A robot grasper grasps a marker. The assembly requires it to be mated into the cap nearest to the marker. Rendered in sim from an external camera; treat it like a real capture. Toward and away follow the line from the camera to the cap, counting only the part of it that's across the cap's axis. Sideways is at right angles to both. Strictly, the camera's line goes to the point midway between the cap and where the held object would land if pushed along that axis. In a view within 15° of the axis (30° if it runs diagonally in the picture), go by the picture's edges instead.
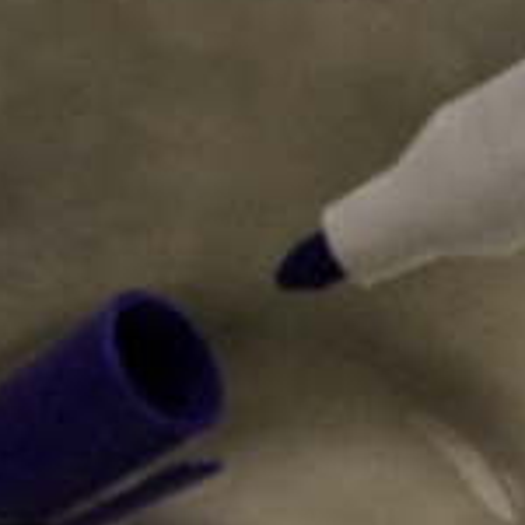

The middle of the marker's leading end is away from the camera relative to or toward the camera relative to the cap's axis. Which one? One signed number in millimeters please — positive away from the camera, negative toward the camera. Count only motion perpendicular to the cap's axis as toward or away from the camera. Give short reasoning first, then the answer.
Leading end at [277, 282], cap at [167, 360]
Gap along the axis ≈ 16.9 mm
Pushed straight in, it lands at [143, 370]
Its miss has a component of 25.2 px toward the camera
Scale that way ≈ 6.38 px/mm
Offset = 25.2 / 6.38 = 3.9 mm
So: -3.9
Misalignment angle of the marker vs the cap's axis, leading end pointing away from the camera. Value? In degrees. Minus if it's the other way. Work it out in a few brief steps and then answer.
If it were straight, the marker would be seen about 62° from end-on
It's seen about 62° from end-on
Its tail end leans 62 - 62 = 0°
So: 0
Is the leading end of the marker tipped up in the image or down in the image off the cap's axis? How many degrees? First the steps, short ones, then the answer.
Leading end at [277, 282]
20 mm back along its center line: [480, 178]
If it were straight, that would be at [467, 157]
The difference has a component of 24.6 px down in the image
At about 12.92 px/mm, that's 24.6 / 12.92 = 1.9 mm
Its tail end leans asin(1.9 / 20) = 5° that way, so its leading end points up in the image
So: Up, 5 degrees
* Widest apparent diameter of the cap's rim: 136 px
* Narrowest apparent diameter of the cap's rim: 81 px
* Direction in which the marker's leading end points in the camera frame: [-0.83, 0.38, 0.41]
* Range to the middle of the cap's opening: 10.0 cm
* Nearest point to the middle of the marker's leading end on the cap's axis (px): [297, 275]
